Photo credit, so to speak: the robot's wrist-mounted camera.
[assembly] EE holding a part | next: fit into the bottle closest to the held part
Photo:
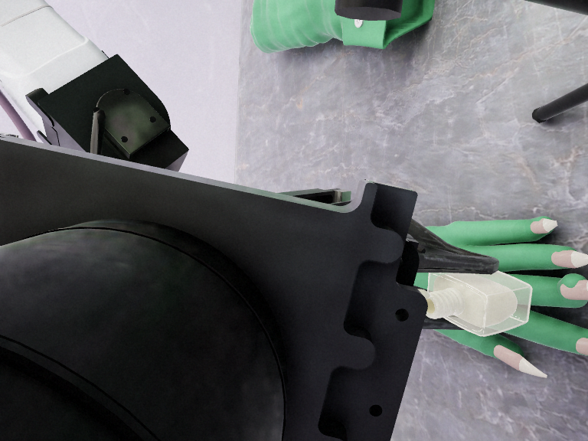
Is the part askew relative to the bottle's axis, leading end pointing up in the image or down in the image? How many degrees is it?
Can't tell exactly from this view: probably between 6° down and 35° down. I'd look again from closer, or from another side.
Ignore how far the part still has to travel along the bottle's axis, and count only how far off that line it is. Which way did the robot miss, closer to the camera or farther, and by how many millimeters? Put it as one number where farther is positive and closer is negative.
-6 mm
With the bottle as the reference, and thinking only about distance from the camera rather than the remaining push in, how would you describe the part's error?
Closer to the camera than the target
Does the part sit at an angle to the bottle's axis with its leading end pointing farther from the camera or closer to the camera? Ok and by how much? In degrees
Can't tell exactly from this view: probably between 10° closer and 19° farther. I'd look again from closer, or from another side.
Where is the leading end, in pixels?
(429, 295)
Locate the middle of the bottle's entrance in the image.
(428, 306)
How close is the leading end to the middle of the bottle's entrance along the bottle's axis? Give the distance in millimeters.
3 mm
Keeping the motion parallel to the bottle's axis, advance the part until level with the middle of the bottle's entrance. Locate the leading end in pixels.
(435, 294)
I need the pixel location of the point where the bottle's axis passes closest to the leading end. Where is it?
(422, 307)
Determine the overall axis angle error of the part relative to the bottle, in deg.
14
